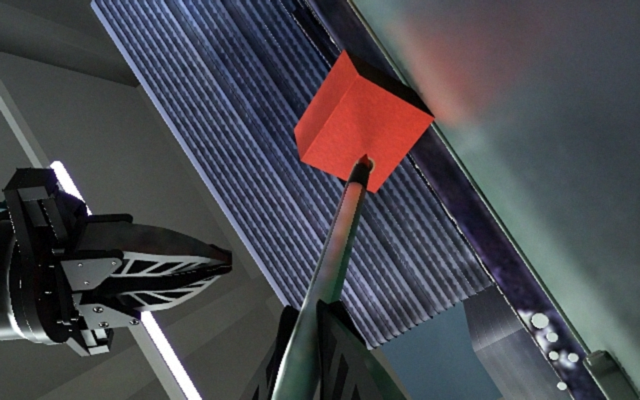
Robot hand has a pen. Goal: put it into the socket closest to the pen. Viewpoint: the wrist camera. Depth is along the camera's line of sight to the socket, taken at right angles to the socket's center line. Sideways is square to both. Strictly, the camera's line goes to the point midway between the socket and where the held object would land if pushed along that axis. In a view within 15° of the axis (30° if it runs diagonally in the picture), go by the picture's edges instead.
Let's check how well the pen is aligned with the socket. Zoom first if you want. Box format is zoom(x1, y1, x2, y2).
zoom(310, 120, 410, 220)
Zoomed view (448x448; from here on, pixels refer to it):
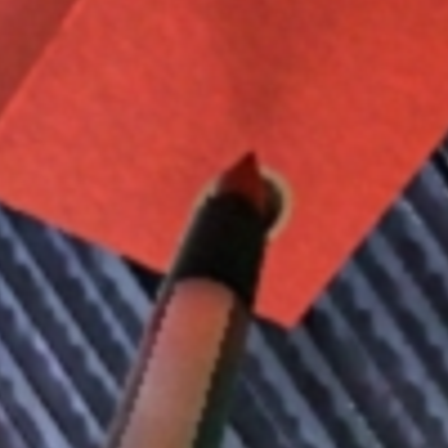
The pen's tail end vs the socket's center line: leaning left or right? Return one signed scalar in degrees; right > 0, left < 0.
-13
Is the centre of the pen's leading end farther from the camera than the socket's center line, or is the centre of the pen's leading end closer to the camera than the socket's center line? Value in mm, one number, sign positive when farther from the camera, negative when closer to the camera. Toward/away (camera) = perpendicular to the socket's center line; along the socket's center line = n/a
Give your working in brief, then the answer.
Leading end at [251, 154], socket at [242, 208]
Gap along the axis ≈ 1.1 mm
Pushed straight in, it lands at [249, 149]
Its miss has a component of 51.8 px closer to the camera
Scale that way ≈ 6.09 px/mm
Offset = 51.8 / 6.09 = 8.5 mm
Answer: -8.5
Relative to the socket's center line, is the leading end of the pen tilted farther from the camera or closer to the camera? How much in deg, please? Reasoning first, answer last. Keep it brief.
Leading end at [251, 154]
50 mm back along its center line: [205, 307]
If it were straight, that would be at [355, 391]
The difference has a component of 111.0 px closer to the camera
At about 6.89 px/mm, that's 111.0 / 6.89 = 16.1 mm
Its tail end leans asin(16.1 / 50) = 19° that way, so its leading end points farther from the camera
Answer: Farther, 19°
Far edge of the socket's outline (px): [256, 239]
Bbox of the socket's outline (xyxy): [202, 173, 283, 243]
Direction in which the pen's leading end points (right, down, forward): [0.19, -0.43, 0.88]
